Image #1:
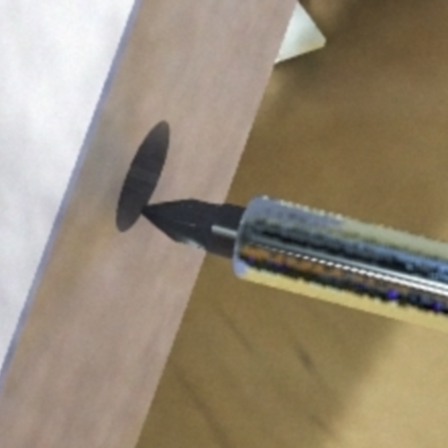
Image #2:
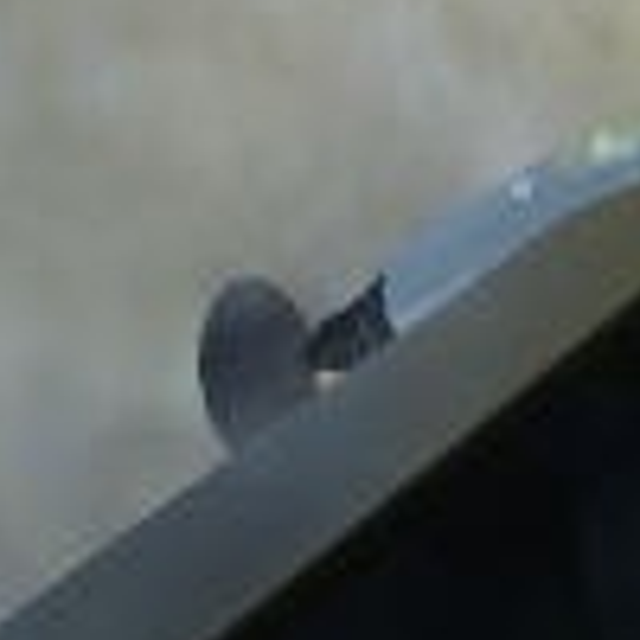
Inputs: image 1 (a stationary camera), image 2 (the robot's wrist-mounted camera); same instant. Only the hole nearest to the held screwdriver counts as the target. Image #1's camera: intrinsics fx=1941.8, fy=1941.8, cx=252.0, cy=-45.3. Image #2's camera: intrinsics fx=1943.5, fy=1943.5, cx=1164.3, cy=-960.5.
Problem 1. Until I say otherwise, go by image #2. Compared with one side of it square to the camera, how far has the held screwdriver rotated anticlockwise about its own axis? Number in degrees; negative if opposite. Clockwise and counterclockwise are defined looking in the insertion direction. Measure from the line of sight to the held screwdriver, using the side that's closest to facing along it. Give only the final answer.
7

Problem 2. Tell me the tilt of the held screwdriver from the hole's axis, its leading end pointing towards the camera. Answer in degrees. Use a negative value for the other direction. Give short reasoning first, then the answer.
If it were straight, the held screwdriver would be seen about 54° from end-on
It's seen about 47° from end-on
Its tail end leans 54 - 47 = 7° nearer to the camera, so its leading end points further from the camera
Final answer: -7

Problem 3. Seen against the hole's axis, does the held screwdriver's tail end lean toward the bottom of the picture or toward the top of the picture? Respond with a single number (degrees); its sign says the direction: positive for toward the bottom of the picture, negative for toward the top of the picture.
1

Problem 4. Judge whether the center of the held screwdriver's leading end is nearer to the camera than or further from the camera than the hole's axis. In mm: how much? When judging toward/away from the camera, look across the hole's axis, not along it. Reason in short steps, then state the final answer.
Image #2: leading end at (304, 358), hole at (260, 370)
Image #1: leading end at (142, 209), hole at (143, 176)
Let g be the gap along the axis, d the offset away from image #2's camera, and s the offset downward in image #2
s ≈ 0.8 mm
In image #2 it looks 3.1 mm out along the axis: 0.8 g + 0.59 d = 3.1
In image #1 it looks 3.5 mm across the axis (down is positive): 0.98 d + 0.18 s = 3.5
Solving: g = 1.3 mm, d = 3.4 mm
Final answer: further, 3.4 mm
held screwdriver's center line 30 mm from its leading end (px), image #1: (394, 273)
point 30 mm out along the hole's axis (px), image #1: (385, 274)
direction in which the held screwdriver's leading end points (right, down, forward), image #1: [-0.94, -0.20, 0.28]
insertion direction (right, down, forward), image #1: [-0.91, -0.33, 0.26]
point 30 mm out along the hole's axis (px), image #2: (583, 188)
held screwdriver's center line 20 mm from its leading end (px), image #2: (497, 255)
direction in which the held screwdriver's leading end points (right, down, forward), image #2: [-0.84, 0.52, 0.16]
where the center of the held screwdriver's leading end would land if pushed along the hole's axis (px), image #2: (289, 366)
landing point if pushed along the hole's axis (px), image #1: (131, 204)
